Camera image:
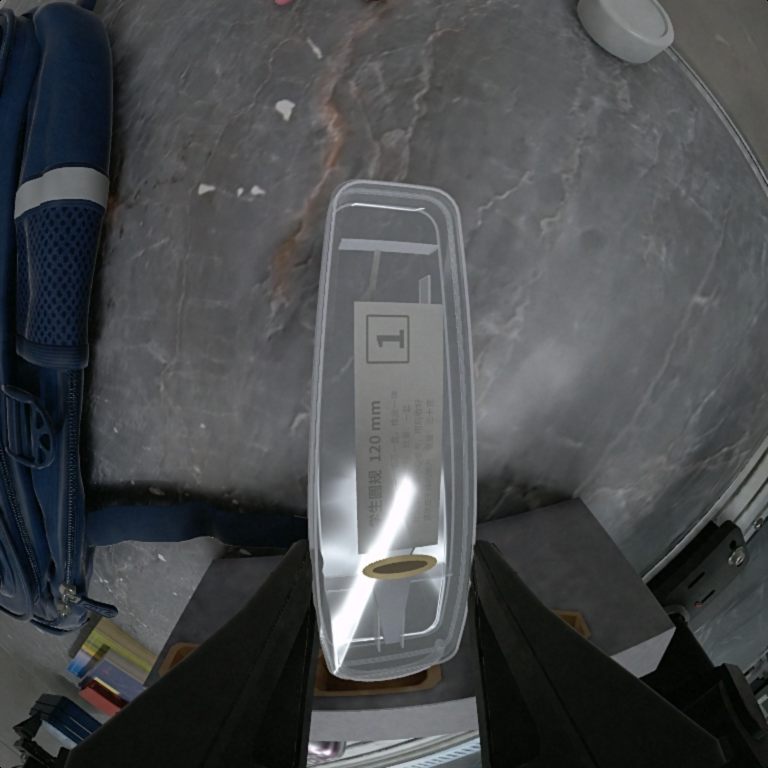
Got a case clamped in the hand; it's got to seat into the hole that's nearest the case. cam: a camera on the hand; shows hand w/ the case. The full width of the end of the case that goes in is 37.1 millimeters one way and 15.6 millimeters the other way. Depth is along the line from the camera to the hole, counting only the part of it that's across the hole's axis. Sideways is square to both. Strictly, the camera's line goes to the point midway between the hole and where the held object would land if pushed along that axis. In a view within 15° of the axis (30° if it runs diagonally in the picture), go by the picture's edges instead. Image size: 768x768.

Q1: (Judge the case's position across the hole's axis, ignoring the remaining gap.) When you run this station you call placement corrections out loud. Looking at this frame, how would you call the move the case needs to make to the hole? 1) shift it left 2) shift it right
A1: 1
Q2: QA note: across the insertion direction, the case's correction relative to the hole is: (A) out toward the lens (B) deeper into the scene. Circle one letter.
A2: B
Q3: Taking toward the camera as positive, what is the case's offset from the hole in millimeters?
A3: 8.3 mm
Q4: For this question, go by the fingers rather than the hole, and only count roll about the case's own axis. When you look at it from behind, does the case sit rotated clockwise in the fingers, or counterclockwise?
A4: counterclockwise
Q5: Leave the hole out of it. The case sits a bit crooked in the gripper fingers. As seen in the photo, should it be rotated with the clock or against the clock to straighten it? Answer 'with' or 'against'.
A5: with
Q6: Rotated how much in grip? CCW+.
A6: +14.0°
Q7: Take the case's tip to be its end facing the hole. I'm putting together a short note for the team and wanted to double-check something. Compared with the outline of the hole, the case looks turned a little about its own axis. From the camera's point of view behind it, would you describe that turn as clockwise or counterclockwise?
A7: Counterclockwise
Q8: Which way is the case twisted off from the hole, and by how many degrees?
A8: Counterclockwise, 15.3°
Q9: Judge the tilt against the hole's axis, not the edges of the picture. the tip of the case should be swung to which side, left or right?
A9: right
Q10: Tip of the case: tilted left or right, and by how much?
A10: Left by 15.5°
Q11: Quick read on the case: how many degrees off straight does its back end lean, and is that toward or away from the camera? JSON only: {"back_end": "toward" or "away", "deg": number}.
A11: {"back_end": "away", "deg": 5.1}
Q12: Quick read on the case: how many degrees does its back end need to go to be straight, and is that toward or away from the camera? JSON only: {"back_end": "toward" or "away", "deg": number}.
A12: {"back_end": "toward", "deg": 5.1}
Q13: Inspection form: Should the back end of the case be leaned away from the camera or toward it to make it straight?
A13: The back end should be leaned 5.1° toward the camera.
